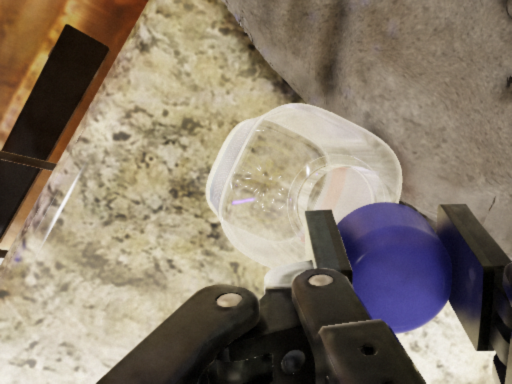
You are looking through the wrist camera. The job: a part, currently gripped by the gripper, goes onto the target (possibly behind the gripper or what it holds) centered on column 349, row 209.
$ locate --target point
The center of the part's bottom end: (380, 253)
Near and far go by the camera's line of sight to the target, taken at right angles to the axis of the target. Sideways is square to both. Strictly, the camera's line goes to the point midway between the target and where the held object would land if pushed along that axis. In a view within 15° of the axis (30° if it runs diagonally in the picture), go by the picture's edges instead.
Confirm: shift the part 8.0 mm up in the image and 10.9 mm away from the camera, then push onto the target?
No. That move goes the wrong way. Swing the part's back end 17 deg up in the image, pivoting on its leading end. Move the part 8.0 mm up in the image and 10.9 mm toward the camera. Then slide it straight on.
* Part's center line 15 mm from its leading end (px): (392, 279)
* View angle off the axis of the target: 17 deg
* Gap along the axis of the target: 8.6 mm
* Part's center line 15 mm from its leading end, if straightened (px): (399, 263)
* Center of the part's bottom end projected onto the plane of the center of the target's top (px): (371, 248)
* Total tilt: 17 deg
